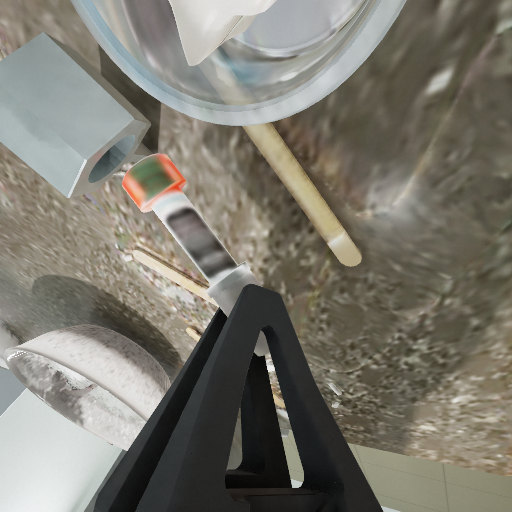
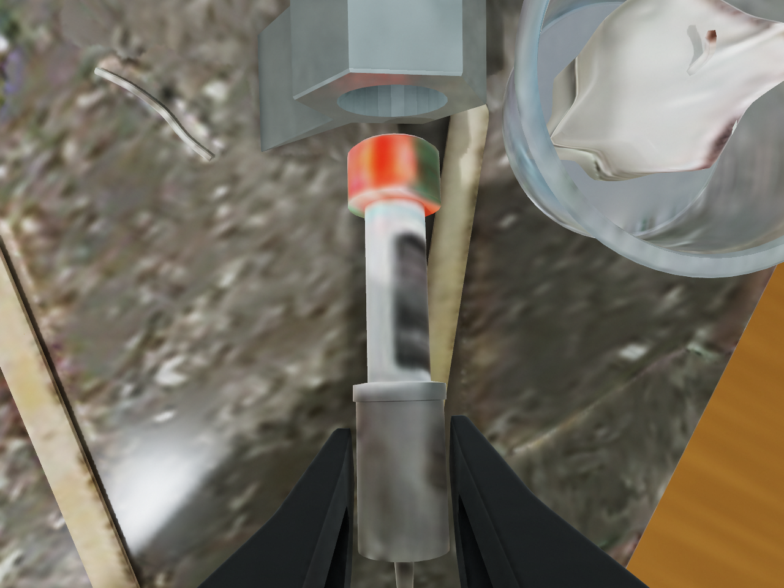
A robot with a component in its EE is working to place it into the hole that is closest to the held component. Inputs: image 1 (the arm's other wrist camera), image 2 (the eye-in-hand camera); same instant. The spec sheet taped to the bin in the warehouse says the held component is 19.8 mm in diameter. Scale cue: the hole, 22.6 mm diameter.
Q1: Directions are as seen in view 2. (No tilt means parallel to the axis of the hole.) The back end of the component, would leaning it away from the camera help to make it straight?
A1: Yes
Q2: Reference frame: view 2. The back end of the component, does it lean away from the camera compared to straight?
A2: No
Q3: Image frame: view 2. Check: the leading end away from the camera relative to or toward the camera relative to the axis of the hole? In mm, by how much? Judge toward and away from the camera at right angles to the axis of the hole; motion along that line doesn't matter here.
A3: away, 6.2 mm
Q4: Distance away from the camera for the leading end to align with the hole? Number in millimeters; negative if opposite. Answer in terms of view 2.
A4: -6.2
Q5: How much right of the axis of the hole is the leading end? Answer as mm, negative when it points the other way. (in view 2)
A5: 0.0
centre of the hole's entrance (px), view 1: [112, 159]
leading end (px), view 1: [143, 168]
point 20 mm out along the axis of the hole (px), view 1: [156, 199]
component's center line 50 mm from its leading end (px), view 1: [225, 275]
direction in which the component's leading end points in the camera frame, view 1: [-0.60, -0.80, -0.06]
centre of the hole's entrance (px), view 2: [392, 102]
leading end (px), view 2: [393, 151]
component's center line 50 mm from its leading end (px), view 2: [399, 383]
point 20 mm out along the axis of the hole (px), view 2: [393, 200]
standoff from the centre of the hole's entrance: 8.8 mm
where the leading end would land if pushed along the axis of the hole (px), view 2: [392, 110]
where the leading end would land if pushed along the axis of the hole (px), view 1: [124, 151]
